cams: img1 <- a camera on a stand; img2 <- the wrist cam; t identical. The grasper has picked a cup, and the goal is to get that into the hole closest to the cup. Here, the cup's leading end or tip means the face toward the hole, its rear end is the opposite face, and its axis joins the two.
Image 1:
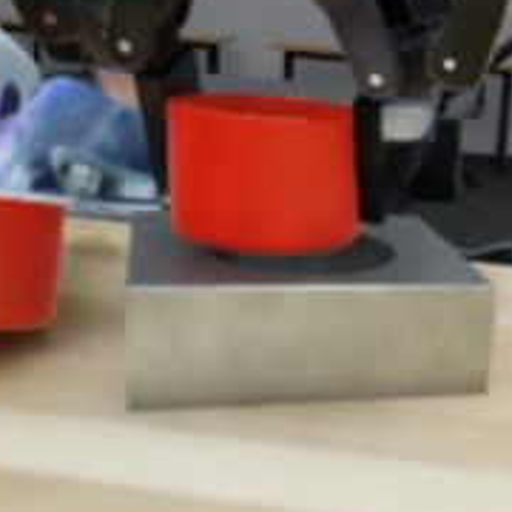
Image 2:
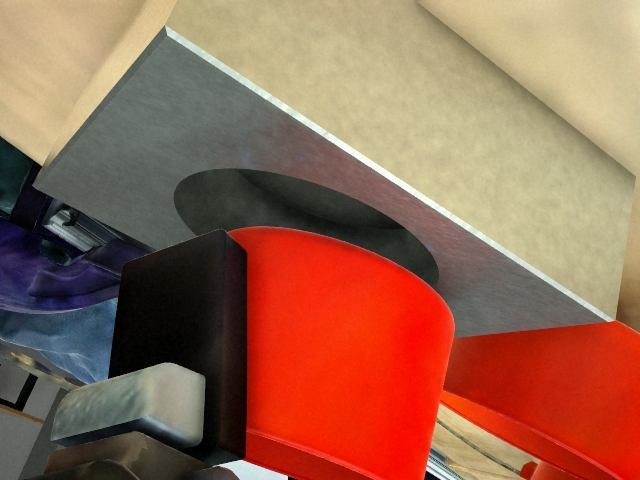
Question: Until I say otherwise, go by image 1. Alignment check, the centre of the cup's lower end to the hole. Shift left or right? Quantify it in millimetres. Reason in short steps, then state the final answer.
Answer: Leading end at (266, 233), hole at (301, 247)
Gap along the axis ≈ 3.5 mm
Pushed straight in, it lands at (266, 245)
Its miss has a component of 35.8 px left
Scale that way ≈ 3.65 px/mm
Offset = 35.8 / 3.65 = 9.8 mm
Final answer: 9.8 mm right
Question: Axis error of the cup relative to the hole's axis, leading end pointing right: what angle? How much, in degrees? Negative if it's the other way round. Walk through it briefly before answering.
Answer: Leading end at (266, 233)
30 mm back along its center line: (270, 124)
If it were straight, that would be at (270, 124)
The difference has a component of 0.7 px right
At about 3.81 px/mm, that's 0.7 / 3.81 = 0.2 mm
Its rear end leans asin(0.2 / 30) = 0° that way
Final answer: 0
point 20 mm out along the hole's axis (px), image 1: (305, 177)
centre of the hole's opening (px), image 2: (303, 245)
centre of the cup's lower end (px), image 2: (331, 284)
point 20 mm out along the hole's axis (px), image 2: (270, 341)
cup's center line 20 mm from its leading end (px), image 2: (300, 379)
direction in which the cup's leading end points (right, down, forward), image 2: [0.30, -0.87, 0.39]
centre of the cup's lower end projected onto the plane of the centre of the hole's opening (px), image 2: (336, 268)
